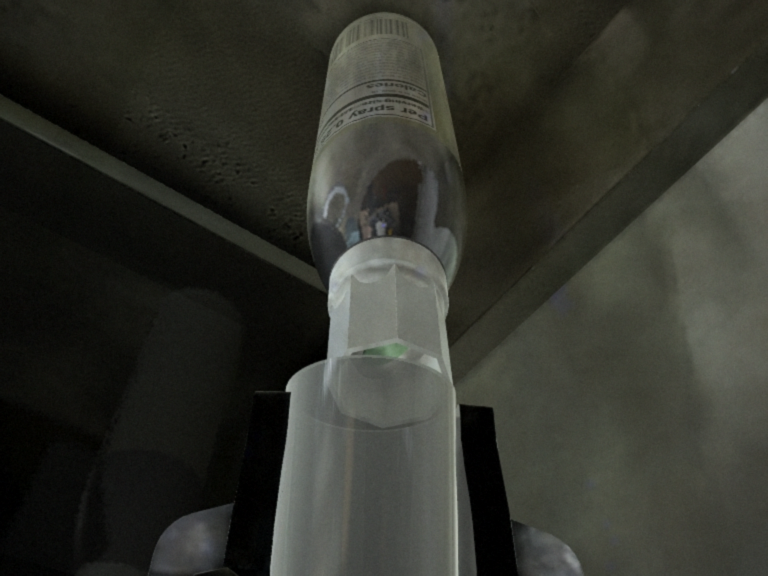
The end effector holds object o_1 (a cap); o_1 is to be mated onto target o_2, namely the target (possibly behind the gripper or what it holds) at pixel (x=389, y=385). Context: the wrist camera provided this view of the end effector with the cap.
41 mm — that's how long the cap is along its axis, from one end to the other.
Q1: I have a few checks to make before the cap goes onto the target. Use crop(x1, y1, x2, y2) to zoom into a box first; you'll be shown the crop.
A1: crop(100, 136, 540, 576)
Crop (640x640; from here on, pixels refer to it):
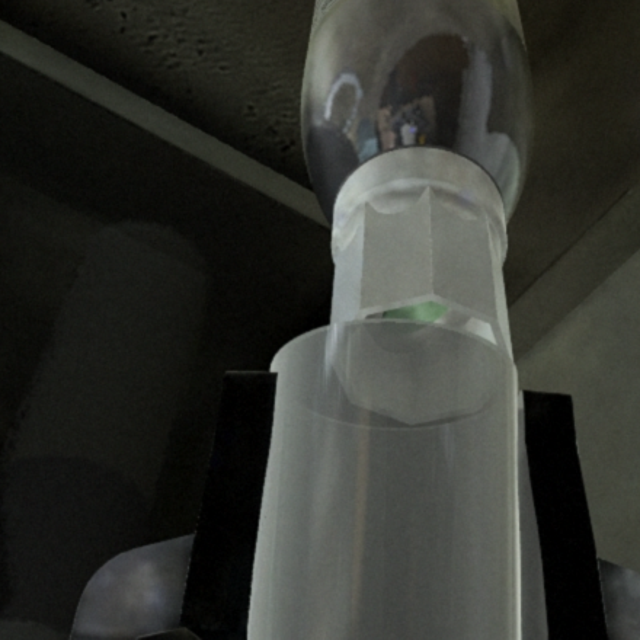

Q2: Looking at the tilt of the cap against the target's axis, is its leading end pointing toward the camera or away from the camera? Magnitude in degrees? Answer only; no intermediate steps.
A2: Toward, 17°

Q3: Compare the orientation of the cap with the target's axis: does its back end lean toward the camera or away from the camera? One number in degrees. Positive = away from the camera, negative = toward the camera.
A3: 17

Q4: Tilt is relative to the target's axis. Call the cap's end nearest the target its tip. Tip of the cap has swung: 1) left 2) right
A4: 2

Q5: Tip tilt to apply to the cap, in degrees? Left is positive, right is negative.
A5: +2°

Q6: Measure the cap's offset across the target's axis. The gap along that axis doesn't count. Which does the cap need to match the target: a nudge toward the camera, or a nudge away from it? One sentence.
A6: It needs a nudge away from the camera.

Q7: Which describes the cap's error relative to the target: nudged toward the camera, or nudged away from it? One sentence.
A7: It's nudged toward the camera.
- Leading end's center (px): (394, 380)
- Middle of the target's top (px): (420, 362)
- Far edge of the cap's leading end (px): (396, 430)
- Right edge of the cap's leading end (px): (517, 382)
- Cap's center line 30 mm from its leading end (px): (386, 593)
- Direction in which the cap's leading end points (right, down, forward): [0.02, -0.81, 0.58]
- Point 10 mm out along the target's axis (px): (421, 410)
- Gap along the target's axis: 13 mm
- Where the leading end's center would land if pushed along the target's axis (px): (394, 319)
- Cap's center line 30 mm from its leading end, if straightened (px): (392, 563)
